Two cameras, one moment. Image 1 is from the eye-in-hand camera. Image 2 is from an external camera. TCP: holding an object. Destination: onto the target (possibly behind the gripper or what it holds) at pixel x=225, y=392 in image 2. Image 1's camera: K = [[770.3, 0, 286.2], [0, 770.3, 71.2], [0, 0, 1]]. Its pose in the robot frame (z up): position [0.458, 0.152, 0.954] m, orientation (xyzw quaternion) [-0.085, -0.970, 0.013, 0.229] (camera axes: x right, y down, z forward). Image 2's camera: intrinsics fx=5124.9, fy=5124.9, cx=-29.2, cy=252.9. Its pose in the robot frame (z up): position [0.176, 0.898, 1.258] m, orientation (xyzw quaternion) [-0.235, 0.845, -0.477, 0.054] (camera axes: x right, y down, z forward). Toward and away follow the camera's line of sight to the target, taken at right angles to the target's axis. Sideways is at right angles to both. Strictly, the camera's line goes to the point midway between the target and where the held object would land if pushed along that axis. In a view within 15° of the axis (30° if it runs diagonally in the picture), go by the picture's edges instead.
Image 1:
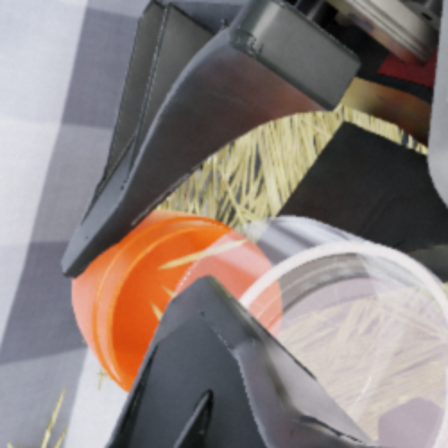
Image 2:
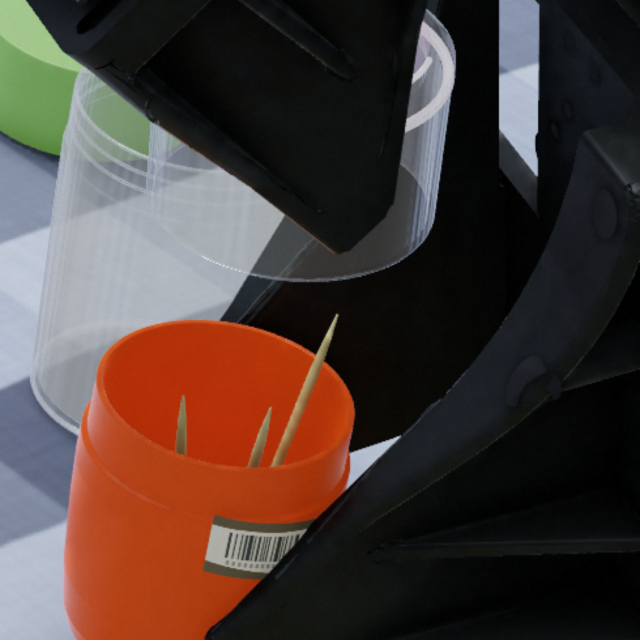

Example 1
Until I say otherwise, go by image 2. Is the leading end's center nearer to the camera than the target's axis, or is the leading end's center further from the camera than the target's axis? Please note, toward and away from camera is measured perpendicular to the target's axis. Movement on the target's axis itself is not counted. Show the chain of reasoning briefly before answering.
Image 2: leading end at (290, 201), target at (225, 392)
Image 1: leading end at (277, 337), target at (199, 319)
Let g be the gap along the axis, d the offset away from image 2's camera, and s the offset to the right in image 2
s ≈ 4.3 mm
In image 2 it looks 33.2 mm out along the axis: 0.83 g + 0.55 d = 33.2
In image 1 it looks 14.9 mm out along the axis: 0.41 g - 0.83 d + 0.39 s = 14.9
Solving: g = 38.1 mm, d = 2.9 mm
Answer: further
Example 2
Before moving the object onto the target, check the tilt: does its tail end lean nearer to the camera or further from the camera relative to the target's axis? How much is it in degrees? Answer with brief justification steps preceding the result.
Leading end at (290, 201)
10 mm back along its center line: (295, 151)
If it were straight, that would be at (300, 150)
The difference has a component of 1.0 px nearer to the camera
At about 3.11 px/mm, that's 1.0 / 3.11 = 0.3 mm
Its tail end leans asin(0.3 / 10) = 2° that way, so its leading end points further from the camera
Answer: 2° nearer
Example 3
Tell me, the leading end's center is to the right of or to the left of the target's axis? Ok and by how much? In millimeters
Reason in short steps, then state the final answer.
Leading end at (290, 201), target at (225, 392)
Gap along the axis ≈ 38.1 mm
Pushed straight on, it lands at (252, 389)
Its miss has a component of 25.6 px to the right
Scale that way ≈ 5.89 px/mm
Offset = 25.6 / 5.89 = 4.3 mm
Answer: 4.3 mm right
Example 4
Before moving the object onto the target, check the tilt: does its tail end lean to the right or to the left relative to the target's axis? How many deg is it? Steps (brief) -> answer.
Leading end at (290, 201)
10 mm back along its center line: (295, 151)
If it were straight, that would be at (300, 150)
The difference has a component of 4.7 px to the left
At about 6.07 px/mm, that's 4.7 / 6.07 = 0.8 mm
Its tail end leans asin(0.8 / 10) = 5° that way, so its leading end points to the right
Answer: 5° left
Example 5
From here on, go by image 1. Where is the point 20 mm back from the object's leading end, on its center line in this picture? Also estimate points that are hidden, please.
(321, 374)
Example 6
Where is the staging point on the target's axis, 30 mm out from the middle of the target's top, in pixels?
(249, 352)
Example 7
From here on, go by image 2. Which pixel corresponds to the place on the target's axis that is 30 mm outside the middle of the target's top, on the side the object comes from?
(254, 245)
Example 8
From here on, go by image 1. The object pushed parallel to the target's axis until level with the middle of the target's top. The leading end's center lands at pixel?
(209, 299)
